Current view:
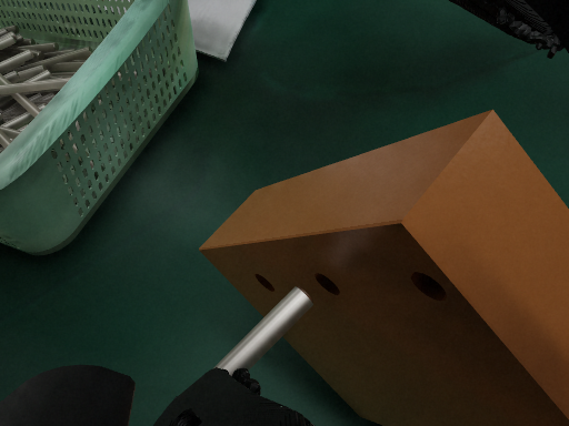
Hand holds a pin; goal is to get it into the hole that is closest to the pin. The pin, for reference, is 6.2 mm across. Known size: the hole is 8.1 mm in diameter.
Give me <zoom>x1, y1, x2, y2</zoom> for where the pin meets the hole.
<zoom>210, 220, 380, 390</zoom>
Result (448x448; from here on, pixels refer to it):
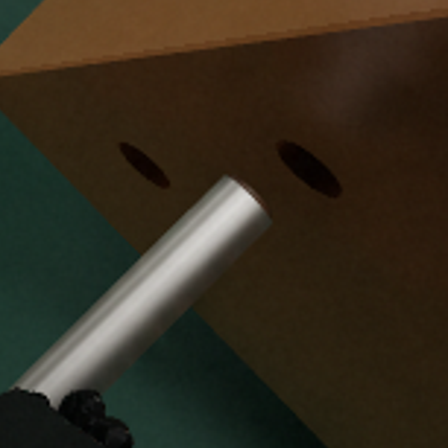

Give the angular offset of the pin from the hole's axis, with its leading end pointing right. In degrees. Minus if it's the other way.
5

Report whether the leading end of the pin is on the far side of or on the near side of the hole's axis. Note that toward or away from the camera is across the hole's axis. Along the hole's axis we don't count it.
near side

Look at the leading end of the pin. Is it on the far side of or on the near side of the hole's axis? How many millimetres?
near side, 4.1 mm

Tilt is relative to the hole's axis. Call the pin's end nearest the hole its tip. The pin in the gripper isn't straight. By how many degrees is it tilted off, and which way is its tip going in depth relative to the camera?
10°, tip toward the camera

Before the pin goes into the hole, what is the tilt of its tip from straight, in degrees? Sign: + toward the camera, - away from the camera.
+10°

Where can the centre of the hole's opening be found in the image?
(308, 169)

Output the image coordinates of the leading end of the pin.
(252, 194)

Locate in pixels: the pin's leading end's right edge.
(277, 218)

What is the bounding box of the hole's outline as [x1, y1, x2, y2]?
[276, 139, 342, 198]

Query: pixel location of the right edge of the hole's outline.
(341, 196)

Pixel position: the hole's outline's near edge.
(318, 158)

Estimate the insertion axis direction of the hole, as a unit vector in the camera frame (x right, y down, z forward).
[0.63, -0.68, 0.36]

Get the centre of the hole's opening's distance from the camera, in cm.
15.6 cm

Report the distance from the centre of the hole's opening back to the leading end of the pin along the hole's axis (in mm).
6.8 mm

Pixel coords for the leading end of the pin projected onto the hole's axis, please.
(264, 221)

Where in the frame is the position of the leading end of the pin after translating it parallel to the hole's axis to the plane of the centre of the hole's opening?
(298, 141)
